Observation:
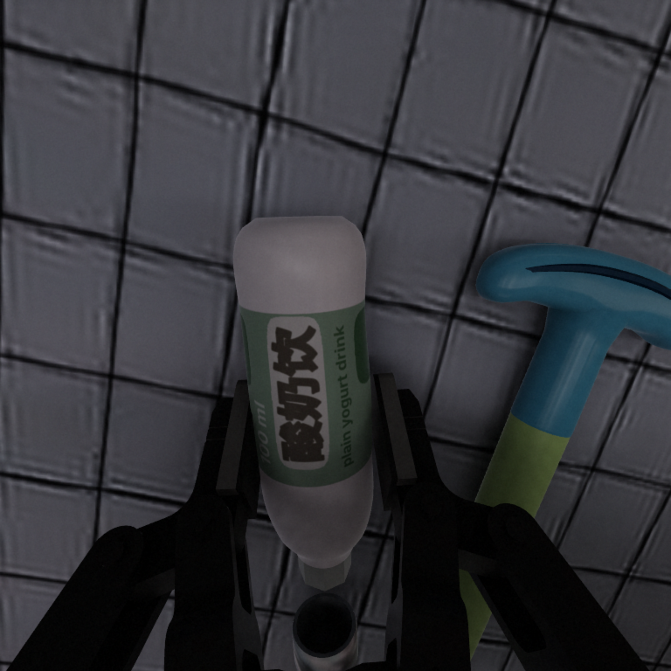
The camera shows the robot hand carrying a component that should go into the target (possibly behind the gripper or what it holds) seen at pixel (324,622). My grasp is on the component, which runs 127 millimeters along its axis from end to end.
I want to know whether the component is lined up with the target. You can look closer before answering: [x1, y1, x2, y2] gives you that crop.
[170, 311, 530, 671]
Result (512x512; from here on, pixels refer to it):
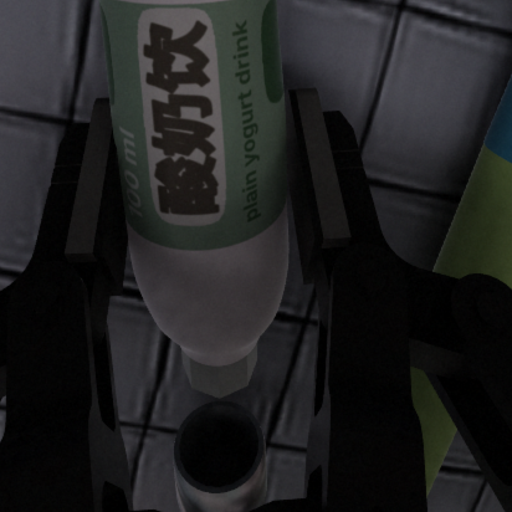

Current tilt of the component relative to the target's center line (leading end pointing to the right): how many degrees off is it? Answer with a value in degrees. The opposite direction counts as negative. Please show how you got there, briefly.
Leading end at [220, 361]
50 mm back along its center line: [209, 205]
If it were straight, that would be at [205, 194]
The difference has a component of 2.2 px to the right
At about 4.14 px/mm, that's 2.2 / 4.14 = 0.5 mm
Its rear end leans asin(0.5 / 50) = 1° that way, so its leading end points to the left
Final answer: -1

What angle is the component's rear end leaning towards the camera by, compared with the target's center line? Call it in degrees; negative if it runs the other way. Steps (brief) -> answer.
If it were straight, the component would be seen about 44° from end-on
It's seen about 39° from end-on
Its rear end leans 44 - 39 = 5° nearer to the camera, so its leading end points further from the camera
Final answer: 5

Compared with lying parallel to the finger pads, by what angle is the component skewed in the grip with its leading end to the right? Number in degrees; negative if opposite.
1

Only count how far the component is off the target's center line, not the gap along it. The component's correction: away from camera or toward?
Toward the camera.

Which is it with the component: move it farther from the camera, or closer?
Move it closer to the camera, 4.3 mm.
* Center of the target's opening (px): [219, 443]
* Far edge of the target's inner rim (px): [216, 406]
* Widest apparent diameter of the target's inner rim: 84 px
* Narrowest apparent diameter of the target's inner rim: 76 px
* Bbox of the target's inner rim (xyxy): [179, 406, 258, 487]
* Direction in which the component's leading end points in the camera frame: [0.04, 0.95, 0.32]
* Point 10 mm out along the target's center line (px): [216, 414]
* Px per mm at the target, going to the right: 3.7
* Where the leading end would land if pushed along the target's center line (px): [225, 426]
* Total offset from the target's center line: 4.8 mm
